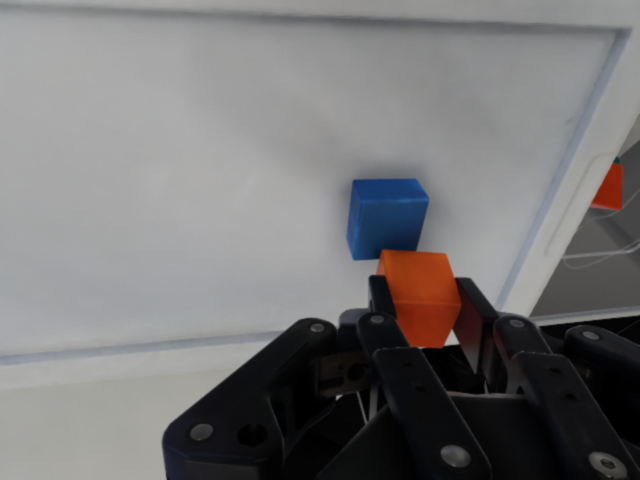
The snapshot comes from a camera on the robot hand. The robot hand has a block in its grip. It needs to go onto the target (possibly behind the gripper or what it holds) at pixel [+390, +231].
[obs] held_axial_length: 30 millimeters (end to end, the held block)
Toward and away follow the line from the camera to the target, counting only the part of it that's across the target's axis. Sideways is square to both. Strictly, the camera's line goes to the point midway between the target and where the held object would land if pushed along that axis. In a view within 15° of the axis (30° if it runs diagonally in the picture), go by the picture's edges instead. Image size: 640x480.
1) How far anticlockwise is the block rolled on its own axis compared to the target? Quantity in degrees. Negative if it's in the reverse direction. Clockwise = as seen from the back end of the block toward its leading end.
-1
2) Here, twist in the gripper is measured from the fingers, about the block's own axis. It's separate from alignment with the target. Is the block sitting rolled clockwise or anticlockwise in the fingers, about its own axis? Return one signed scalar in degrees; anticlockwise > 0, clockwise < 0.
-5
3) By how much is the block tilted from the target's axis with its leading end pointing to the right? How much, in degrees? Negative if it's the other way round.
10
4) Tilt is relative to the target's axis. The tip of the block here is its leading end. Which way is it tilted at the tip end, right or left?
right
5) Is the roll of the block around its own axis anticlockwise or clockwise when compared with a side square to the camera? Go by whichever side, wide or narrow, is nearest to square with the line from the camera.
Clockwise
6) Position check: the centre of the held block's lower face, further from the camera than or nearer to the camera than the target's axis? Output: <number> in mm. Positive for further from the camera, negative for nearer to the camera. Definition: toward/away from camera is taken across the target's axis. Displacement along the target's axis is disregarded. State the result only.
24
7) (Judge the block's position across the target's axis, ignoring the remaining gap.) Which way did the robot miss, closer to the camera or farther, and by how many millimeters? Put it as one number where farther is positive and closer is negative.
+24 mm
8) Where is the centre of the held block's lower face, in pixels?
(406, 273)
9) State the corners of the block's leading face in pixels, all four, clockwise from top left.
(381, 248), (446, 252), (429, 296), (370, 293)
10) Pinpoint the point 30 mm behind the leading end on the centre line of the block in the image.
(418, 327)
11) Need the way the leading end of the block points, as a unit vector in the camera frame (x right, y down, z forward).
[0.01, -0.66, 0.76]
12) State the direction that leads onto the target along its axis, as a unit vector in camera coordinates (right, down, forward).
[-0.16, -0.61, 0.77]
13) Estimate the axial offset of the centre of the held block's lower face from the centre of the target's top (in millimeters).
4 mm
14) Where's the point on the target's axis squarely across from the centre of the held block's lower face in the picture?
(393, 237)
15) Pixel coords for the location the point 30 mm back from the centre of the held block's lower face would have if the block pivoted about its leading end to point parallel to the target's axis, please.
(430, 324)
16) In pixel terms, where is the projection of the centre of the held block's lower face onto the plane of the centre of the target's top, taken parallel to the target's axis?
(403, 267)
